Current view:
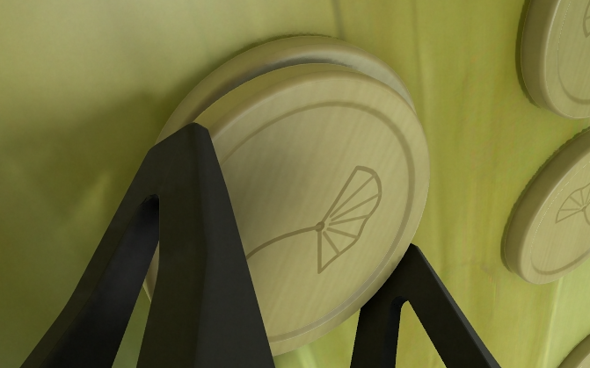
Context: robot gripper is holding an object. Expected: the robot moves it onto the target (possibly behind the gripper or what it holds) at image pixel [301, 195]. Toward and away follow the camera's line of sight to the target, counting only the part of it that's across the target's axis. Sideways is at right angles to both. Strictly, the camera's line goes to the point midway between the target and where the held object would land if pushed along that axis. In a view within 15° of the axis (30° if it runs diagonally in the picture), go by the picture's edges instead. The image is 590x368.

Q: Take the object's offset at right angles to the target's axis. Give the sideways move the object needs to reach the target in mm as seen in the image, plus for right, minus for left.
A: +5.6 mm

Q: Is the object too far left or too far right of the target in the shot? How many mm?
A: Left, 5.6 mm

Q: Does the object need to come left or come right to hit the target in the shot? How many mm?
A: Right, 5.6 mm

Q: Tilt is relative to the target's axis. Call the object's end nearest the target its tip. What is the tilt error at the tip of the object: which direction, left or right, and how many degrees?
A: Left, 4°

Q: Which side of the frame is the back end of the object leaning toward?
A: Right
